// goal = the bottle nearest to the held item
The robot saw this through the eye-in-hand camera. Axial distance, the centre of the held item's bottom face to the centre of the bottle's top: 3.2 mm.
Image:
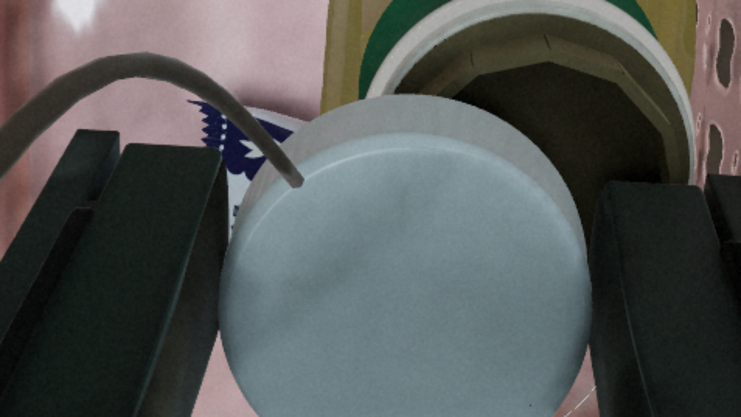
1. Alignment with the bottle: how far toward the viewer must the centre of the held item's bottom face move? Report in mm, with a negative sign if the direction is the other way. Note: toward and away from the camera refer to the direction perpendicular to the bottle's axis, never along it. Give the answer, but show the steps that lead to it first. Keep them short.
Leading end at [408, 263], bottle at [538, 194]
Gap along the axis ≈ 3.2 mm
Pushed straight on, it lands at [408, 251]
Its miss has a component of 42.9 px away from the viewer
Scale that way ≈ 8.46 px/mm
Offset = 42.9 / 8.46 = 5.1 mm
=> +5.1

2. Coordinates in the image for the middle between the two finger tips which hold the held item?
[410, 221]

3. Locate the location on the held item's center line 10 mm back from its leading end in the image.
[405, 305]

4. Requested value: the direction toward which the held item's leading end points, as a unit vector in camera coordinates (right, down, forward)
[-0.01, -0.19, 0.98]

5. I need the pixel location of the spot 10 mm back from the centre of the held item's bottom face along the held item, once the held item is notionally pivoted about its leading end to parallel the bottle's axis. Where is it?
[407, 303]
